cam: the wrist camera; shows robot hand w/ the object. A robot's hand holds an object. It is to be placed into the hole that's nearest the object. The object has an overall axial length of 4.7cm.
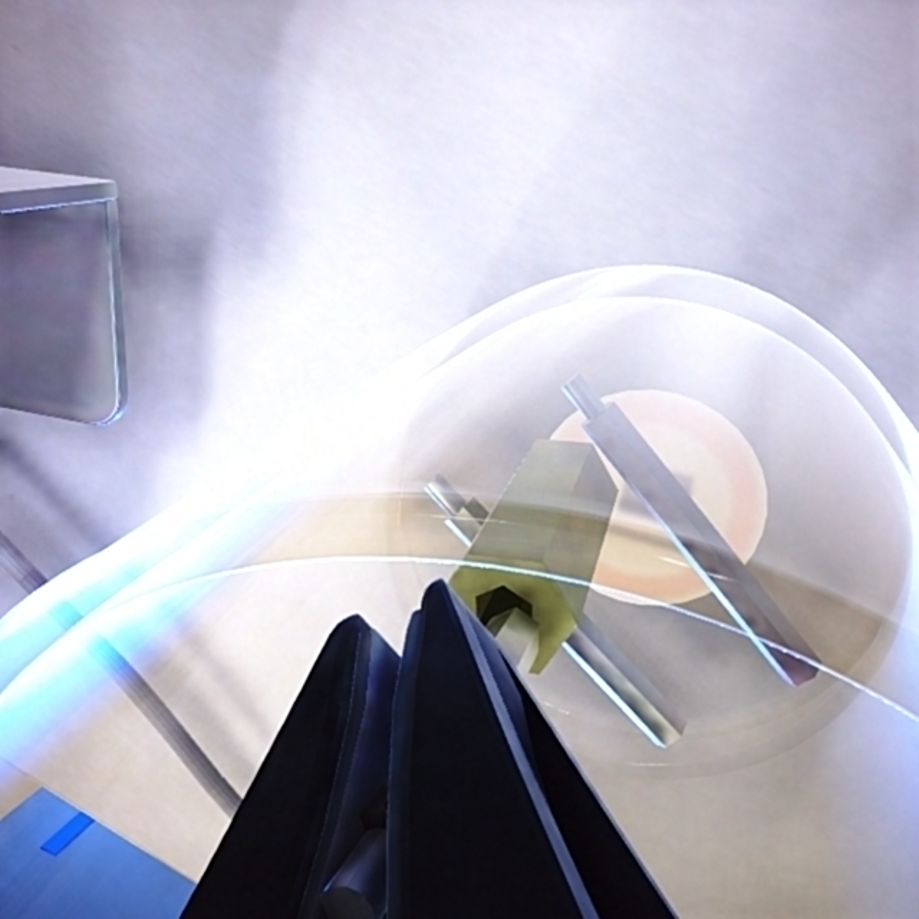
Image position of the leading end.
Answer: (515, 634)

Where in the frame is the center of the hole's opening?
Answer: (504, 615)

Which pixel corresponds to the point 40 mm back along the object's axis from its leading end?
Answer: (392, 838)

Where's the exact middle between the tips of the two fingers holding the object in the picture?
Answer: (422, 642)

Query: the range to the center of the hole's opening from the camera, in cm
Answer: 9.0 cm

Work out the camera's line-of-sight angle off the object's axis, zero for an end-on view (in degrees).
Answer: 19 degrees

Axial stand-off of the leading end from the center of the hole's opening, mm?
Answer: 1.2 mm

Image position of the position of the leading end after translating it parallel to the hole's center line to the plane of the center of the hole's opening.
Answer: (517, 627)

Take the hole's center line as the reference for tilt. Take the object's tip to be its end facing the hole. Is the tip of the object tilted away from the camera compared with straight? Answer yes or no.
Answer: yes

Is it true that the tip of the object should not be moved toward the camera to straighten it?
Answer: No

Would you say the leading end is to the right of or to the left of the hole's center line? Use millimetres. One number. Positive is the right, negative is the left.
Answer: 1.8

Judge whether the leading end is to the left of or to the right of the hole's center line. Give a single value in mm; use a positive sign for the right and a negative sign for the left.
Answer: 1.8

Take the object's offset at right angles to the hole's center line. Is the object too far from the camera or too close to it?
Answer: Too far from the camera, by 0.7 mm.

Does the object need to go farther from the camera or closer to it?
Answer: Closer to the camera, by 0.7 mm.
